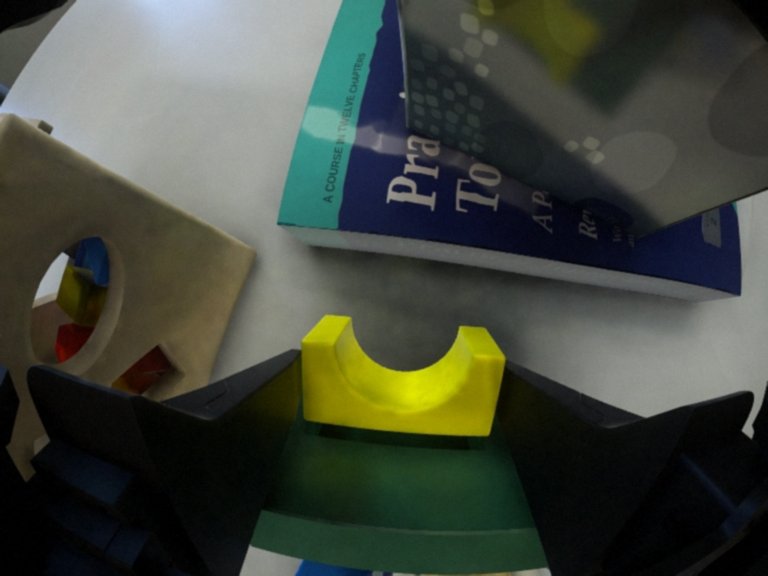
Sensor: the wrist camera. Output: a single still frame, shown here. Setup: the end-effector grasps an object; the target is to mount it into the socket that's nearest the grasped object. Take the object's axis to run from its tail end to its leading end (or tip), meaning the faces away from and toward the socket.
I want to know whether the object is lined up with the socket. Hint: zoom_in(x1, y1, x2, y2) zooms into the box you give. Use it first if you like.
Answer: zoom_in(110, 176, 510, 576)
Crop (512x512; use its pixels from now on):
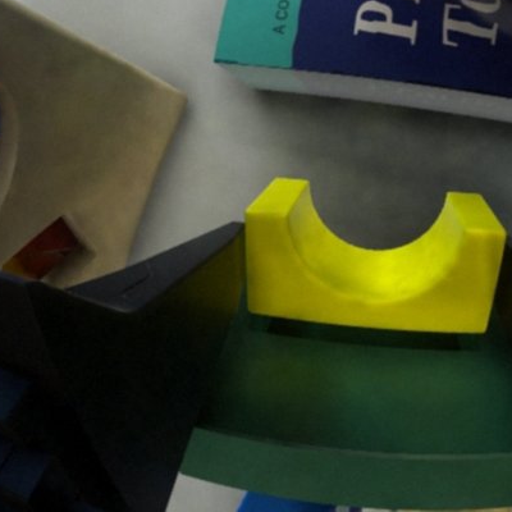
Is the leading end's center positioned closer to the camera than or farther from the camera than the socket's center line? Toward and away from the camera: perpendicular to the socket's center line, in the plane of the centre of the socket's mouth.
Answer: Closer
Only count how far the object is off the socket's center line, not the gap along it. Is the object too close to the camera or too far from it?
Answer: Too close
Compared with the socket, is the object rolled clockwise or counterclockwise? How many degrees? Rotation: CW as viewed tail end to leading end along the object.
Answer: Clockwise, 0.1 degrees
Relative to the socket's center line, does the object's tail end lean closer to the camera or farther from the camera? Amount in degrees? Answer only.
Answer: Farther, 6.7 degrees
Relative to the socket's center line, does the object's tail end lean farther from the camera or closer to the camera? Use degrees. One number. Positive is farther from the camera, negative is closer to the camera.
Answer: 6.7
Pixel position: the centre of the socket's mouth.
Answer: [367, 307]
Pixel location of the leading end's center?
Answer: [368, 298]
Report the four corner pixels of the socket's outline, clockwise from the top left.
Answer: [274, 266], [465, 283], [481, 351], [246, 329]
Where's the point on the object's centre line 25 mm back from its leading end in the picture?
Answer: [376, 214]
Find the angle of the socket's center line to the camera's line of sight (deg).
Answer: 50.9 degrees
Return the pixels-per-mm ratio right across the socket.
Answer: 3.5
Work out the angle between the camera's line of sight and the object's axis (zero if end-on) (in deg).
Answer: 58.8 degrees
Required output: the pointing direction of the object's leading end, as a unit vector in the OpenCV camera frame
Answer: [-0.06, 0.98, 0.19]
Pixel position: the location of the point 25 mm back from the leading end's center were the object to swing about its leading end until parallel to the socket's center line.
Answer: [376, 219]
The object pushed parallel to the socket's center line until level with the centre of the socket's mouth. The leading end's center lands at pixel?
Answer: [367, 313]
